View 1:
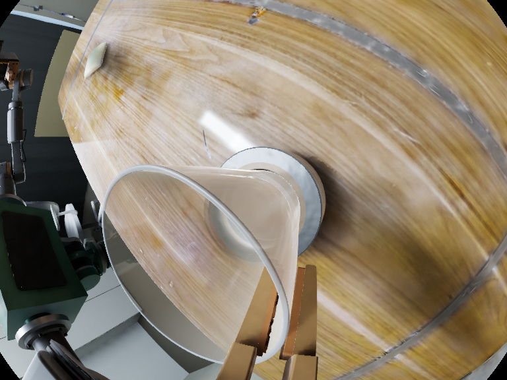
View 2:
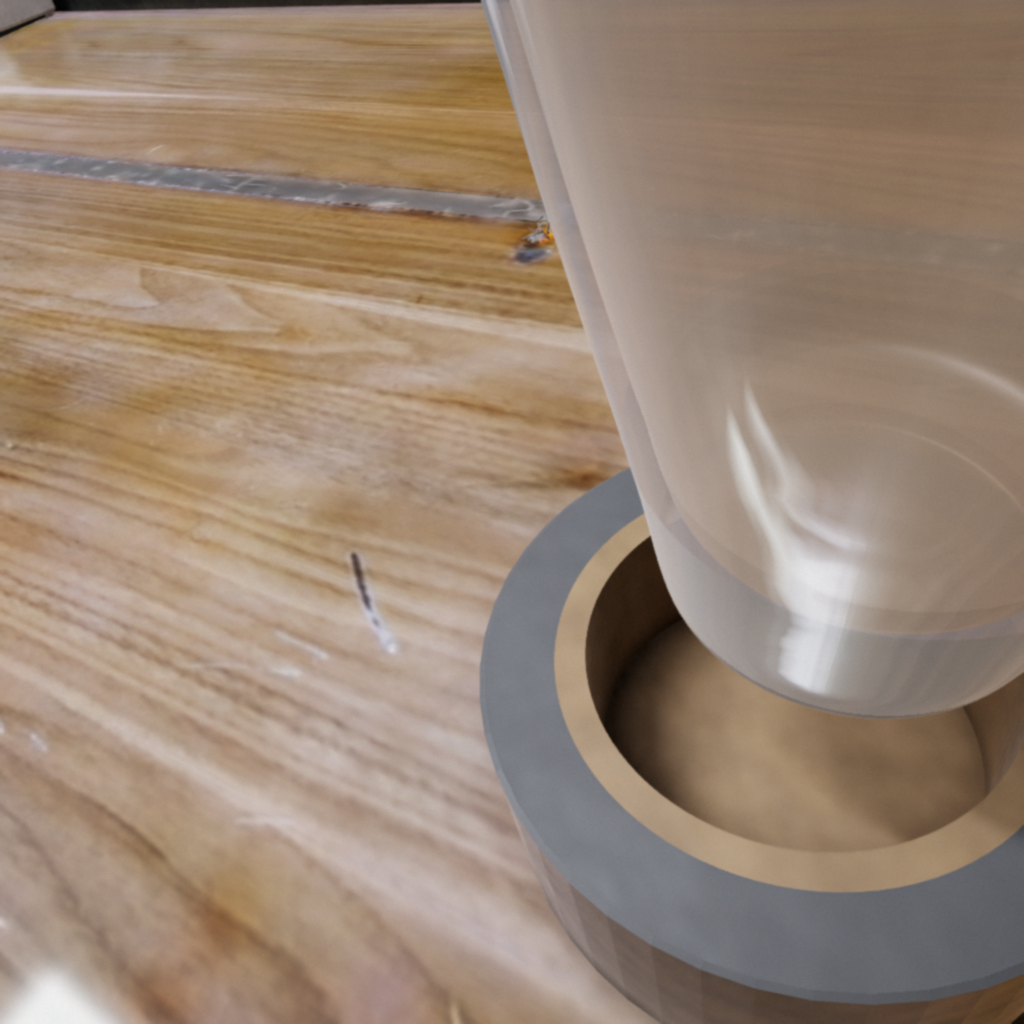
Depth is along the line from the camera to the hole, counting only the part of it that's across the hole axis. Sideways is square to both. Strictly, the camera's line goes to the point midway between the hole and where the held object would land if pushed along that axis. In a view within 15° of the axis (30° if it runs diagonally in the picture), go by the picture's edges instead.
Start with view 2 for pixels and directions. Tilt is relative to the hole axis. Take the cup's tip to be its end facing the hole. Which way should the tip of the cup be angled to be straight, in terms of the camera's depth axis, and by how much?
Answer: Toward the camera, 5.2°
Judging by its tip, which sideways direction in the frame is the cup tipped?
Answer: Left
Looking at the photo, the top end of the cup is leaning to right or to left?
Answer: right
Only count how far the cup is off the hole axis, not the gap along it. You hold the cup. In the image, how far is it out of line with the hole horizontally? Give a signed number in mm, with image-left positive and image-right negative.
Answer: -6.2 mm
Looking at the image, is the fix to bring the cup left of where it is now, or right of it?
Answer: The fix is to bring it left.
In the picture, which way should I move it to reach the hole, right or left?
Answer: left
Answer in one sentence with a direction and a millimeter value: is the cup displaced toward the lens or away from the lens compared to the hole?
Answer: It is displaced 8.7 mm away from the lens.
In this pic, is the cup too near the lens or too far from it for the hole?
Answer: Too far
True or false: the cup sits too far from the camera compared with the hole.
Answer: True
